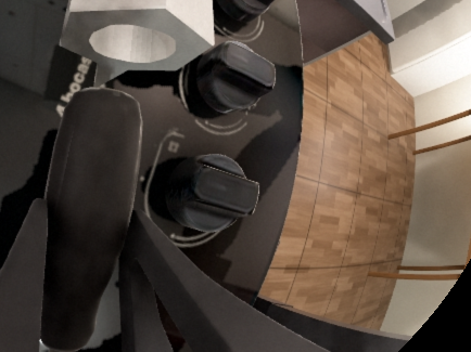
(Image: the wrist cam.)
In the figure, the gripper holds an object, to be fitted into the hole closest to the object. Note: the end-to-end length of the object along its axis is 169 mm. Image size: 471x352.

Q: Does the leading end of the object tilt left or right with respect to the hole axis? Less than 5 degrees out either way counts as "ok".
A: ok
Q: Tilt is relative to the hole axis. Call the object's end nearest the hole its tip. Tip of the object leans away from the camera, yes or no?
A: No
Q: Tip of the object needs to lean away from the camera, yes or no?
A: Yes
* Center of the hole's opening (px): (132, 46)
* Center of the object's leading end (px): (107, 91)
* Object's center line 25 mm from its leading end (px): (93, 171)
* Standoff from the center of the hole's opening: 16.3 mm
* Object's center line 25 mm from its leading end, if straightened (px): (95, 171)
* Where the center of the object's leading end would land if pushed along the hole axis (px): (113, 43)
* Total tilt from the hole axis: 6 degrees
